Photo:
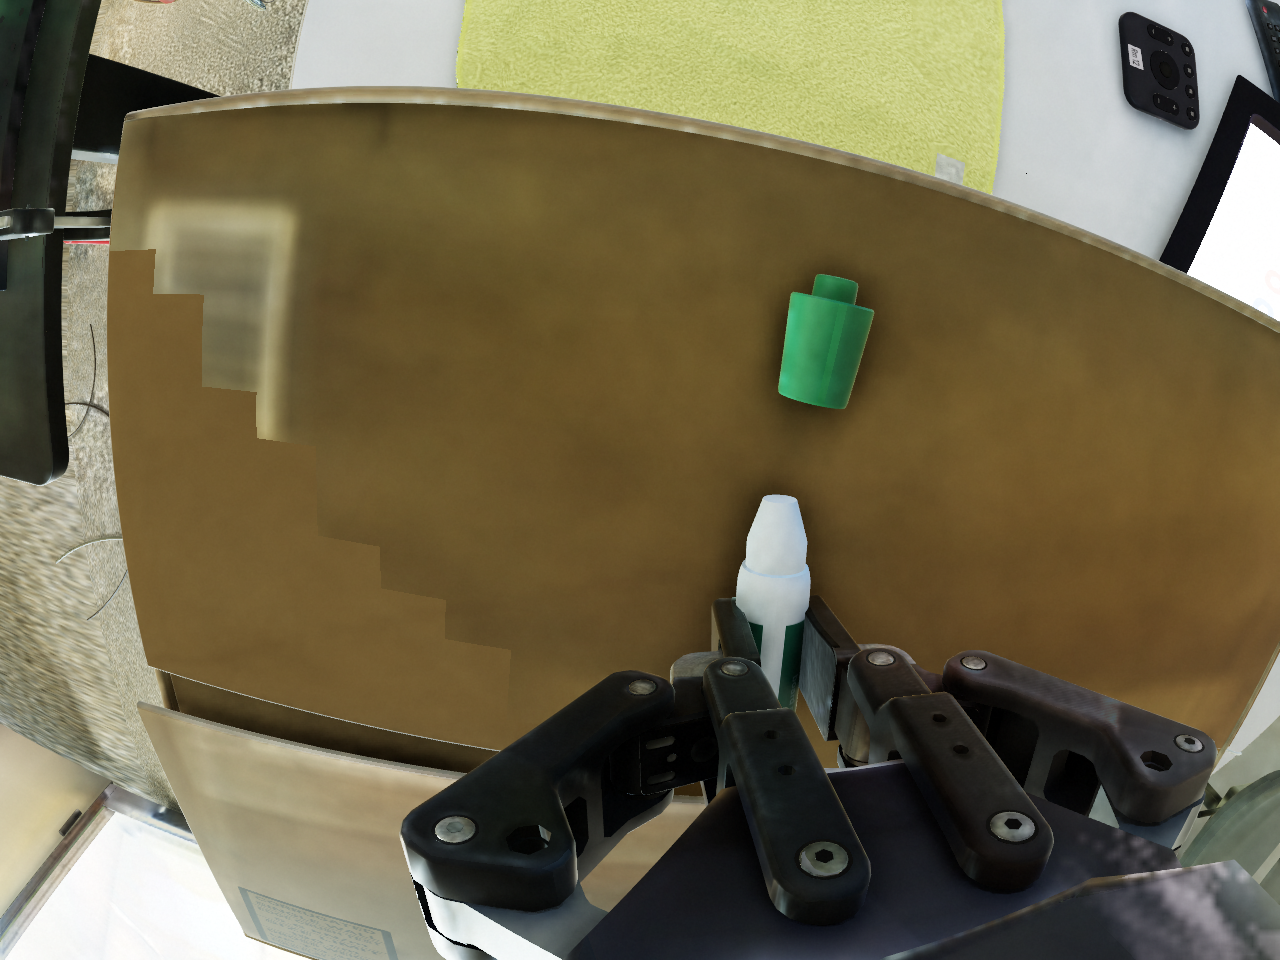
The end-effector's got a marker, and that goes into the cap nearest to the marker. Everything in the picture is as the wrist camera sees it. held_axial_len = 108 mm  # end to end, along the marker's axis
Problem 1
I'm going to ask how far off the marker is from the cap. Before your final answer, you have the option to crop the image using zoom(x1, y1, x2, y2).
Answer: zoom(590, 340, 950, 700)
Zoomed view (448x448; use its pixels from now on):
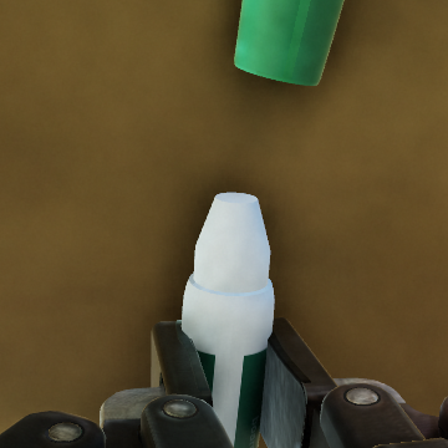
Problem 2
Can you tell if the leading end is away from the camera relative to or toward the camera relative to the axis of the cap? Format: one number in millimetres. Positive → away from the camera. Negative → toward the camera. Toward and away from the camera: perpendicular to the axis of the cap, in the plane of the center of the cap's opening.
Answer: -3
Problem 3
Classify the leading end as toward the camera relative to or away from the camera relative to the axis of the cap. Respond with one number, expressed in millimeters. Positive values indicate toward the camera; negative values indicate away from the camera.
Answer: 3
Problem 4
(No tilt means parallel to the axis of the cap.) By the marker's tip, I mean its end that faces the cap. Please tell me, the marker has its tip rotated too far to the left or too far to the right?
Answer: Too far to the left.
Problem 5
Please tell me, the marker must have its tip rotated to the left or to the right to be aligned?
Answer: To the right.
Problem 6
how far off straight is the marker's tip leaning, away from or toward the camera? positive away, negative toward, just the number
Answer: +2.0°
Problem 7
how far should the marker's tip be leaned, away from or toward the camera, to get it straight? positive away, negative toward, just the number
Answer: -2.0°
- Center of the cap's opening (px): (276, 74)
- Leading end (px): (236, 197)
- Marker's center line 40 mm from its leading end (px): (221, 388)
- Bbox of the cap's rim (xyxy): [237, 63, 314, 84]
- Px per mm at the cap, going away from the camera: 0.7
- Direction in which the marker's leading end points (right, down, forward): [0.01, -0.97, -0.23]
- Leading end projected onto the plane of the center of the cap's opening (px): (265, 73)
